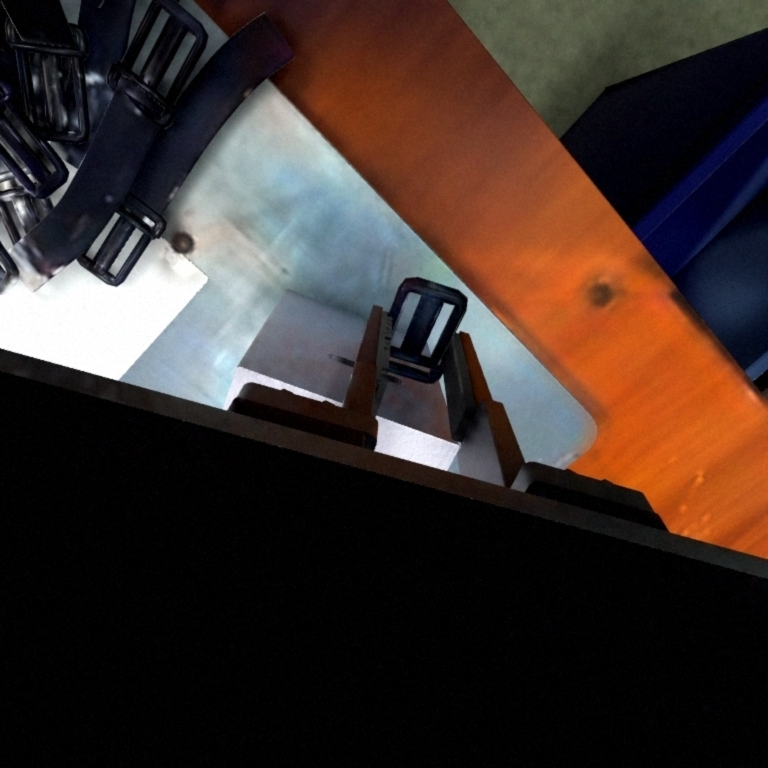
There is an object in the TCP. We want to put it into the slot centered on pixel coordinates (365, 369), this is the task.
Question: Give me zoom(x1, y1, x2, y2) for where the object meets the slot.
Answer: zoom(300, 270, 510, 480)
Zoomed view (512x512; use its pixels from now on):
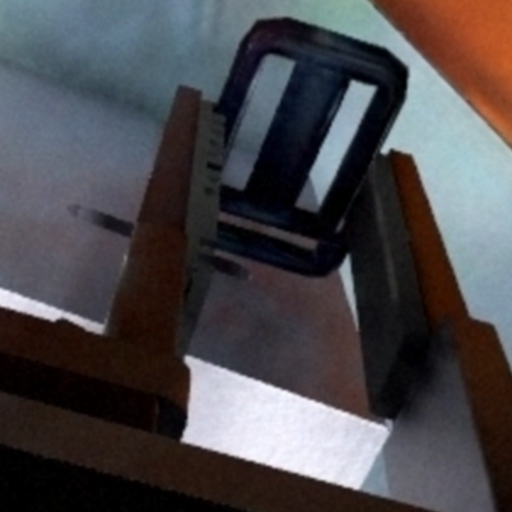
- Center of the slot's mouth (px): (160, 241)
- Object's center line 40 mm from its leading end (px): (328, 58)
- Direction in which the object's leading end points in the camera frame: [-0.26, 0.65, 0.71]
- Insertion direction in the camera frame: [-0.38, 0.85, 0.36]
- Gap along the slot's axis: 3.6 mm
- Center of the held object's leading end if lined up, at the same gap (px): (169, 222)
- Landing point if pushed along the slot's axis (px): (235, 274)
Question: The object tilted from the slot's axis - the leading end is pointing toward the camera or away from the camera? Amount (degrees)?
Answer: Away, 25 deg
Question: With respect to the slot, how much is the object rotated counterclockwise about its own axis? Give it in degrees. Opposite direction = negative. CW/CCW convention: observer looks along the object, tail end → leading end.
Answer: -2
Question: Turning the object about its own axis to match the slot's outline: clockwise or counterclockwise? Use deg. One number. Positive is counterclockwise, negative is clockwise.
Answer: 2
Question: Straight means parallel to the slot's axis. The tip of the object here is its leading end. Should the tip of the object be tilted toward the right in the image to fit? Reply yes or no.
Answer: no
